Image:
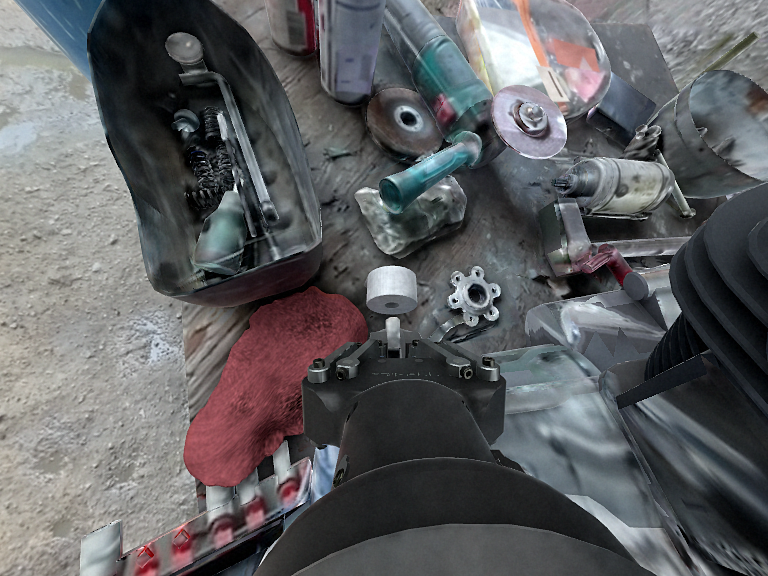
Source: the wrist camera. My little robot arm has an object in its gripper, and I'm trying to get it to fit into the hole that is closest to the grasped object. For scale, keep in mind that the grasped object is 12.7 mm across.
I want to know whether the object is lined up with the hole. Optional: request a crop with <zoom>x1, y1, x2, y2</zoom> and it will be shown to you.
<zoom>340, 280, 440, 380</zoom>
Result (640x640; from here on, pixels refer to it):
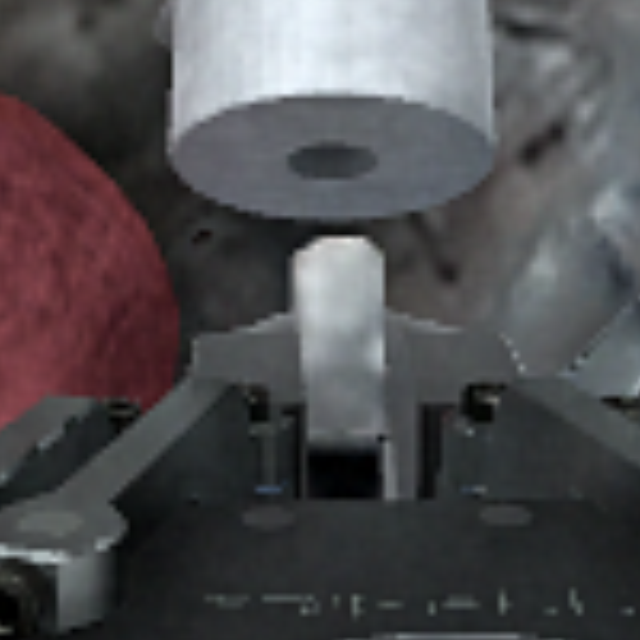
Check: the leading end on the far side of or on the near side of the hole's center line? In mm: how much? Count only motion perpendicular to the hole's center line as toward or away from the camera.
Hard to tell from this view: probably between 6.0 mm to the near side and 5.0 mm to the far side. A closer look or another angle would help.
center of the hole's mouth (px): (332, 162)
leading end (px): (337, 247)
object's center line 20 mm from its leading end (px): (340, 388)
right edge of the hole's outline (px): (379, 161)
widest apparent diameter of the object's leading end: 90 px
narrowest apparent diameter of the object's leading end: 28 px
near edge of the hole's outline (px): (332, 143)
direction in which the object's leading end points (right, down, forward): [-0.01, -0.91, 0.42]
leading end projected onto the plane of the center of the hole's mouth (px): (336, 153)
